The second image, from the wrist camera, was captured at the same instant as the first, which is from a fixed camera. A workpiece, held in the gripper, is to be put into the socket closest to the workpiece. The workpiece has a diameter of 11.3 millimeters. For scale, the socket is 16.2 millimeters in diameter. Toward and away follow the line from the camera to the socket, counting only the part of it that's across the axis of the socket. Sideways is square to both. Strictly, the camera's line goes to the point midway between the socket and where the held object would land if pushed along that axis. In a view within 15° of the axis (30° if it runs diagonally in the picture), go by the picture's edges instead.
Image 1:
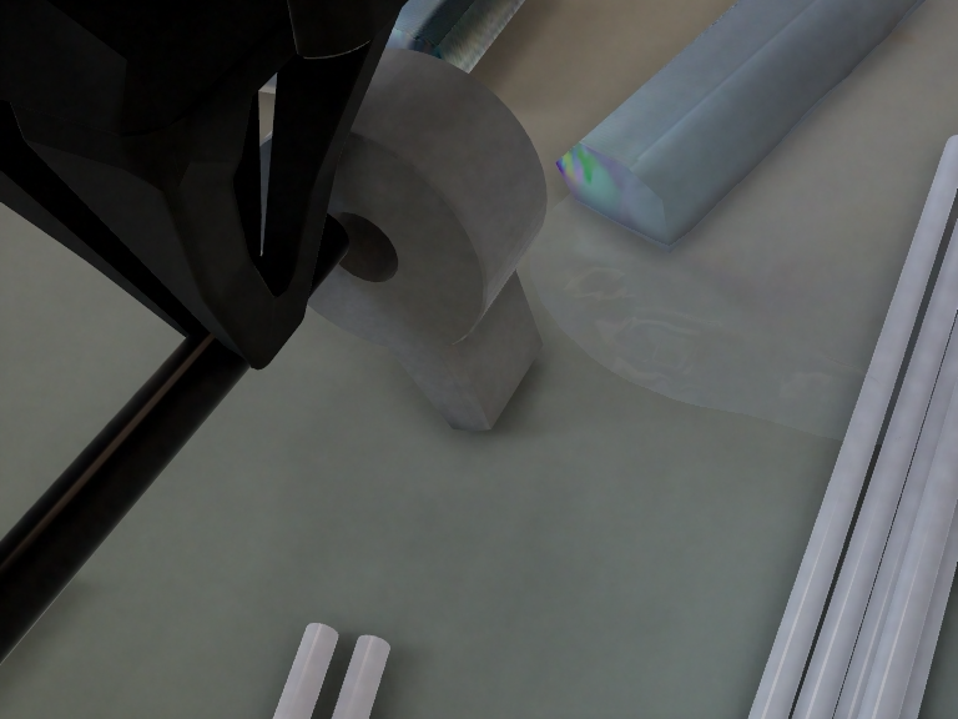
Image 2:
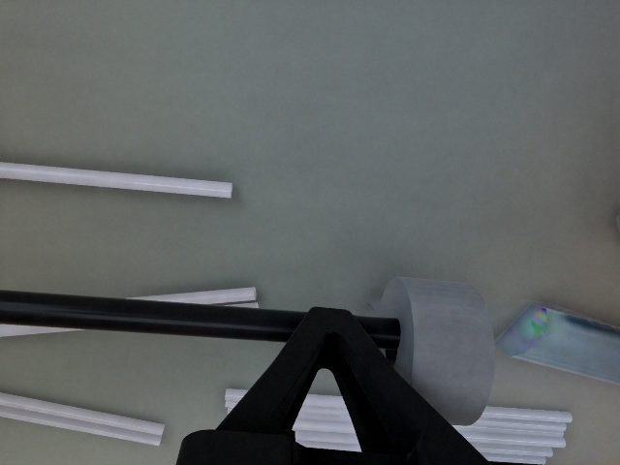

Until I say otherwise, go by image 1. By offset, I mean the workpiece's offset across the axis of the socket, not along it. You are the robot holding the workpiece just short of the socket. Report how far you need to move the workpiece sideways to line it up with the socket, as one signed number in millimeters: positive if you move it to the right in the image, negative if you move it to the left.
+6.8 mm
